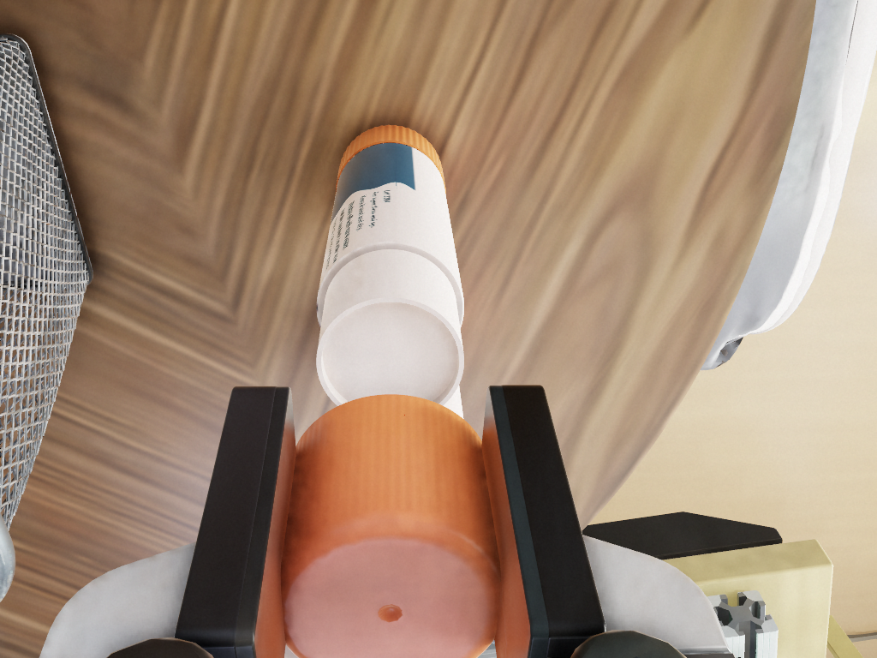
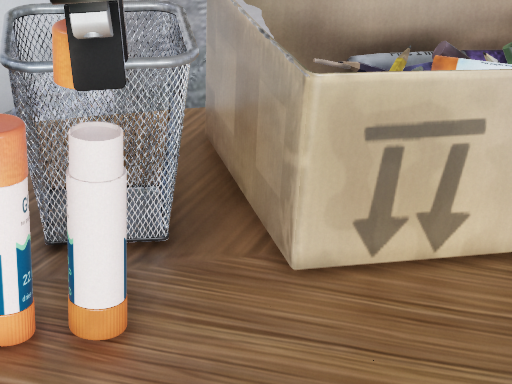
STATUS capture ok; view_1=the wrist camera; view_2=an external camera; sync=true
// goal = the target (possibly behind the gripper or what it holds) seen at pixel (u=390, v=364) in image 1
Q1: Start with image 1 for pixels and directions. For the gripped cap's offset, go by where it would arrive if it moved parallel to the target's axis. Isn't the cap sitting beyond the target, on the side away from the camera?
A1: Yes
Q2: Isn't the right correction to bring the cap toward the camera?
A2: Yes
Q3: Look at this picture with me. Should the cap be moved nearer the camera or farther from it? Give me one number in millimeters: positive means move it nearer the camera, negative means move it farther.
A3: +4 mm
